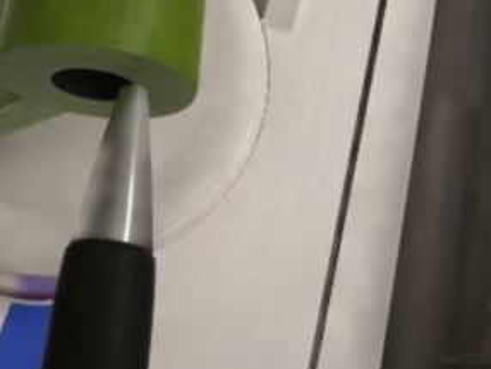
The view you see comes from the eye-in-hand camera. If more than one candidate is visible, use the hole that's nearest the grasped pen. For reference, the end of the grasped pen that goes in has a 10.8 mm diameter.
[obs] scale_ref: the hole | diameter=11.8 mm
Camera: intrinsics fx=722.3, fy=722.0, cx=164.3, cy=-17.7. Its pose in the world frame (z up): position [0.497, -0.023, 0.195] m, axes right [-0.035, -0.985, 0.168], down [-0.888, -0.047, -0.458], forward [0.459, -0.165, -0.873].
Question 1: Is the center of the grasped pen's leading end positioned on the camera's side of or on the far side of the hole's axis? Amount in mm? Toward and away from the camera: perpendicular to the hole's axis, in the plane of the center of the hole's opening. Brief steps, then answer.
Leading end at (133, 90), hole at (94, 85)
Gap along the axis ≈ 2.8 mm
Pushed straight in, it lands at (136, 69)
Its miss has a component of 22.0 px towards the camera
Scale that way ≈ 2.74 px/mm
Offset = 22.0 / 2.74 = 8.0 mm
Answer: Camera's side, 8.0 mm

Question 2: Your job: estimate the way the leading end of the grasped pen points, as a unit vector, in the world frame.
[0.99, -0.15, -0.07]

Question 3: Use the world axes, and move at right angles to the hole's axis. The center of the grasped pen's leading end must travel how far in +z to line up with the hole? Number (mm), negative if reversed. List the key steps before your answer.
Move right ≈ -5.1 mm, along [-0.14, -0.99, 0.06]
Move away from the camera ≈ 8.0 mm, along [-0.01, -0.05, -1.00]
z: -5.1 × 0.06 + 8.0 × -1.0 = -8.3 mm
Answer: -8.3

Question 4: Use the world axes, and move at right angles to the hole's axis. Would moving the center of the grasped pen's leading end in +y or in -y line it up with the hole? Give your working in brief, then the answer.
Move right ≈ -5.1 mm, along [-0.14, -0.99, 0.06]
Move away from the camera ≈ 8.0 mm, along [-0.01, -0.05, -1.00]
y: -5.1 × -0.99 + 8.0 × -0.05 = 4.6 mm
Answer: +y

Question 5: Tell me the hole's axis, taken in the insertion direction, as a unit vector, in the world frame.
[0.99, -0.15, 0.00]

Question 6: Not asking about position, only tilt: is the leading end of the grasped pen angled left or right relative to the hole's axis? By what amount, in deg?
0°

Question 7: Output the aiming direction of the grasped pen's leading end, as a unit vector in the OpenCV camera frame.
[0.10, -0.83, 0.54]

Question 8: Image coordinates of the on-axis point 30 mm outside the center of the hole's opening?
(53, 331)

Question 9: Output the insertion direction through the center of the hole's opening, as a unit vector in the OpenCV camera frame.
[0.11, -0.87, 0.48]
